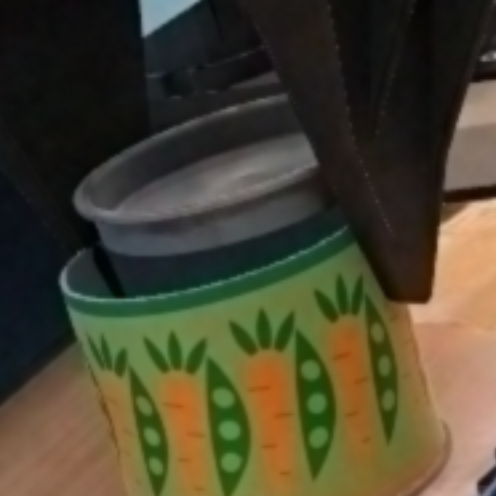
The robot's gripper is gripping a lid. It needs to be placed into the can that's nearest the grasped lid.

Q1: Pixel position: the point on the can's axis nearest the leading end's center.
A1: [212, 217]
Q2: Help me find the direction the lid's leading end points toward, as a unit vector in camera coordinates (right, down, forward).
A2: [0.29, 0.90, 0.32]
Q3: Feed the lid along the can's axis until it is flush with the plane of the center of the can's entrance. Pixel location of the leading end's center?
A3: [252, 209]
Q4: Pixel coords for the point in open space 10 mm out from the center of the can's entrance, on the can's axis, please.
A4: [202, 184]
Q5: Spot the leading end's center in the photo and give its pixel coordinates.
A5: [247, 194]
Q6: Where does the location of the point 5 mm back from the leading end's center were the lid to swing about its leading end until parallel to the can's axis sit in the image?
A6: [240, 170]
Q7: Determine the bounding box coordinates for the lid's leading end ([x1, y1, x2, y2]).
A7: [103, 135, 394, 257]
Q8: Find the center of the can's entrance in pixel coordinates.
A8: [217, 233]
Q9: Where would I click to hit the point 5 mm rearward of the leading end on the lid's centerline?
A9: [240, 170]
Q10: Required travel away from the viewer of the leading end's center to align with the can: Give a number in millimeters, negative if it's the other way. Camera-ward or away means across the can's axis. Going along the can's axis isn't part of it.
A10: -9
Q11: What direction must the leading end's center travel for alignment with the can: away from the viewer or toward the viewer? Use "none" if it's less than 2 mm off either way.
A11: Toward
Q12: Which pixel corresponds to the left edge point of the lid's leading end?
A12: [102, 240]
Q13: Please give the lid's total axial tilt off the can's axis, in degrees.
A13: 1°
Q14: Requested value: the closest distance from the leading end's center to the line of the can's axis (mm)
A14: 12 mm
